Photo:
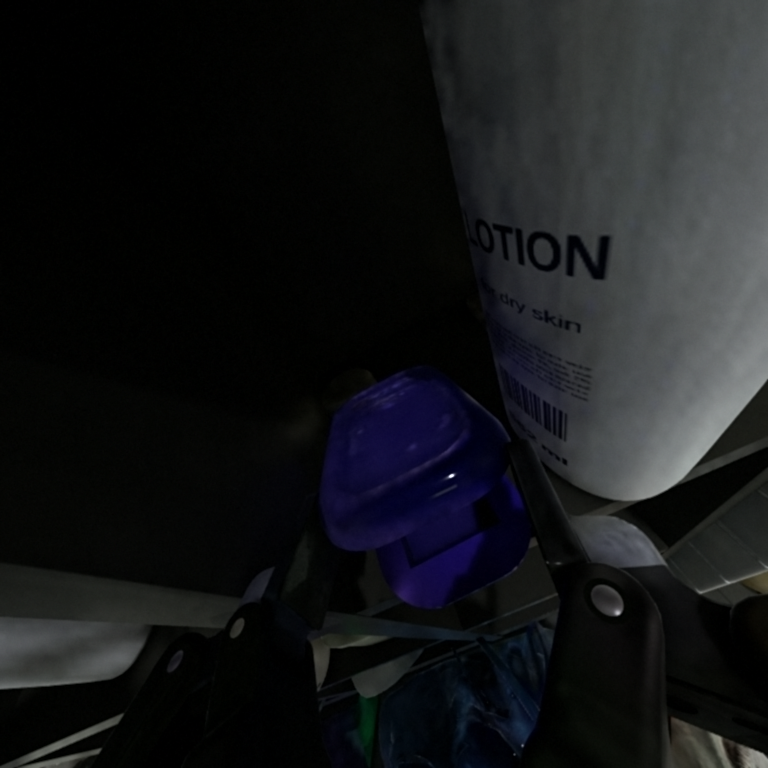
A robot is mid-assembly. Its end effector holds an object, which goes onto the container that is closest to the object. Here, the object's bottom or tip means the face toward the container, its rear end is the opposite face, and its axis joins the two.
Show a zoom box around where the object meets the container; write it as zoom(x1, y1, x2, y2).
zoom(250, 290, 690, 730)
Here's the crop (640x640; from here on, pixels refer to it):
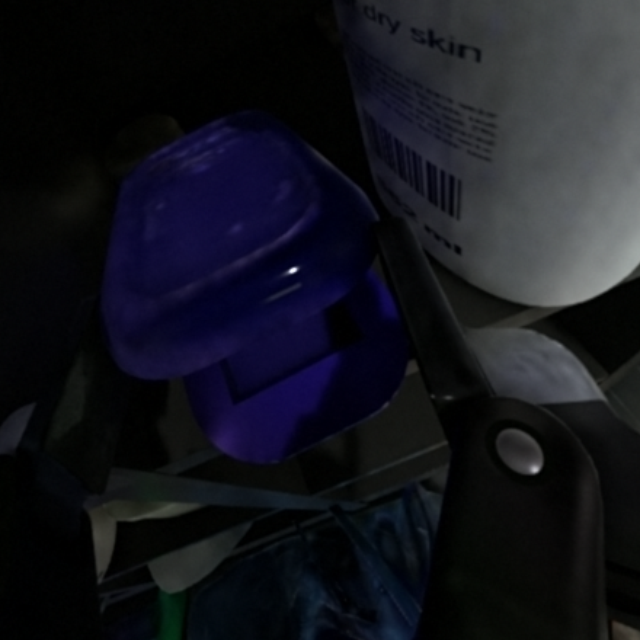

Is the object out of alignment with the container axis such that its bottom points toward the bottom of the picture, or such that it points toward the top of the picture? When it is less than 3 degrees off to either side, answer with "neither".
Down

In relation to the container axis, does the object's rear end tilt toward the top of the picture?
Yes

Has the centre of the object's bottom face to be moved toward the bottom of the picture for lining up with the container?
Yes

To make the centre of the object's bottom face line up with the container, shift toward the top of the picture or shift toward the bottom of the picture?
Down

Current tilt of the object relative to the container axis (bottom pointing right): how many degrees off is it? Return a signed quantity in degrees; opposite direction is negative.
5

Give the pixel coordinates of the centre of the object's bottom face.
[215, 208]

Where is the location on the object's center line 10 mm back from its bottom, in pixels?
[202, 183]

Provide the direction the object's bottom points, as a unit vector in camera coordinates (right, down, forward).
[0.45, 0.84, 0.31]

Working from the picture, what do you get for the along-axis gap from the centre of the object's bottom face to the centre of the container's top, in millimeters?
35

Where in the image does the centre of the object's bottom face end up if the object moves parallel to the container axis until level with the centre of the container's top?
[250, 255]
